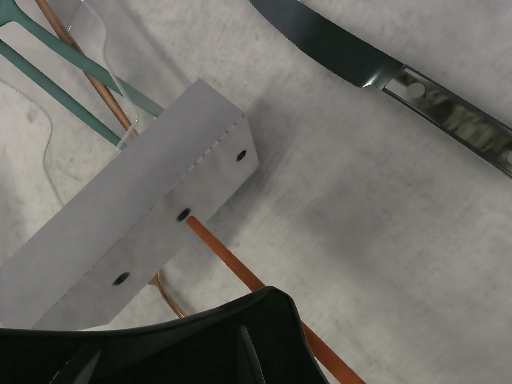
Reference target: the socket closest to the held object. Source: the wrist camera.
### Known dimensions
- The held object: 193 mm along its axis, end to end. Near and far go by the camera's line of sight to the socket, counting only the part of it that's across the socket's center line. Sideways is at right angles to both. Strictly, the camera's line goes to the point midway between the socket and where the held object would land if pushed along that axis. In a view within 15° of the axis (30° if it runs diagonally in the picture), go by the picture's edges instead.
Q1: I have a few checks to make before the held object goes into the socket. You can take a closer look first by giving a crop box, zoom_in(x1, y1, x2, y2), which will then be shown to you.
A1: zoom_in(140, 180, 240, 280)
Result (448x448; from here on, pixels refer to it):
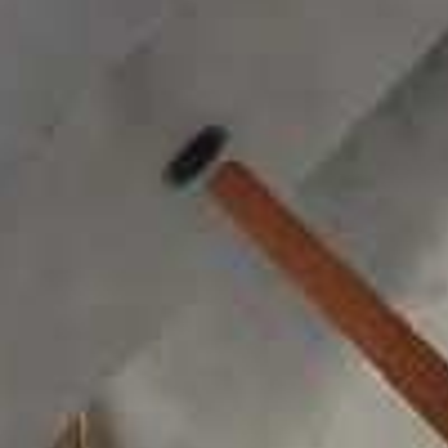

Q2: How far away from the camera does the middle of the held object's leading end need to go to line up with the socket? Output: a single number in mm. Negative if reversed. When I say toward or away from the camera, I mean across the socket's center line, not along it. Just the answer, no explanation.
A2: 2.6

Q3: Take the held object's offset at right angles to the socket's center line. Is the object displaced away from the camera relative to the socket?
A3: No
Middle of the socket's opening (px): (195, 156)
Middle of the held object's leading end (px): (220, 173)
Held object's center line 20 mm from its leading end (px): (349, 302)
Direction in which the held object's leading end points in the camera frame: [-0.72, -0.63, 0.29]
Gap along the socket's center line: 4.4 mm
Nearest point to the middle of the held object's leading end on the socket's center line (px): (222, 183)
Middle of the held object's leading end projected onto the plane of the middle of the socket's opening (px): (193, 146)
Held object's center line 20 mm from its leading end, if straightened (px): (350, 301)
